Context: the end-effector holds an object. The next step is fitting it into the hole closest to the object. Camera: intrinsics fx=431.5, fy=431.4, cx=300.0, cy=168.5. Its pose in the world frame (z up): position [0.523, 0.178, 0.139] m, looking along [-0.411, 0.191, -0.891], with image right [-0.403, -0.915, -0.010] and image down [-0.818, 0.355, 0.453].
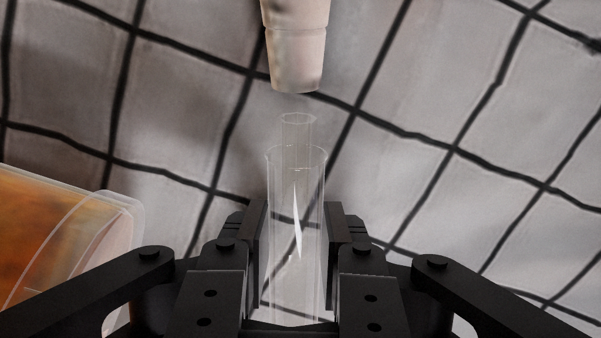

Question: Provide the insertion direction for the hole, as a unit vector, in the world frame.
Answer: [0.92, -0.40, -0.02]

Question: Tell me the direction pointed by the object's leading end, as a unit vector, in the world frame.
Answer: [0.91, -0.42, -0.04]

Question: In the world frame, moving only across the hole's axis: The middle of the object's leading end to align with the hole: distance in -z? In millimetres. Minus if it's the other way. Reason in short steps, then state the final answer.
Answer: Move right ≈ -0.2 mm, along [-0.40, -0.92, -0.02]
Move away from the camera ≈ -1.6 mm, along [-0.01, 0.03, -1.00]
z: -0.2 × -0.02 + -1.6 × -1.0 = 1.6 mm
=> -1.6

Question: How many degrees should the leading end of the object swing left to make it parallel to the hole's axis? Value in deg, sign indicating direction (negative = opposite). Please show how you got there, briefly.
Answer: Leading end at [297, 118]
50 mm back along its center line: [295, 249]
If it were straight, that would be at [298, 247]
The difference has a component of 3.1 px left
At about 2.73 px/mm, that's 3.1 / 2.73 = 1.1 mm
Its rear end leans asin(1.1 / 50) = 1° that way, so its leading end points right
=> 1

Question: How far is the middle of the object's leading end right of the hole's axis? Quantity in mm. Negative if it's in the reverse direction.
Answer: 0.2

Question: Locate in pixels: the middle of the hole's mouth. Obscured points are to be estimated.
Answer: [295, 86]

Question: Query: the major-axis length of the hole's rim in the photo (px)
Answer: 44 px

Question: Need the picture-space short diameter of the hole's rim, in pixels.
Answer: 11 px

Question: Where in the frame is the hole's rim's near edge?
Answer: [296, 92]

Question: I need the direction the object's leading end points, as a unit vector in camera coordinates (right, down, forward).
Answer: [0.02, -0.91, -0.42]

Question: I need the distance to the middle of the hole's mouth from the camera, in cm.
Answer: 13.3 cm

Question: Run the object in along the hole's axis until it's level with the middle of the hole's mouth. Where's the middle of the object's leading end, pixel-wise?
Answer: [296, 85]
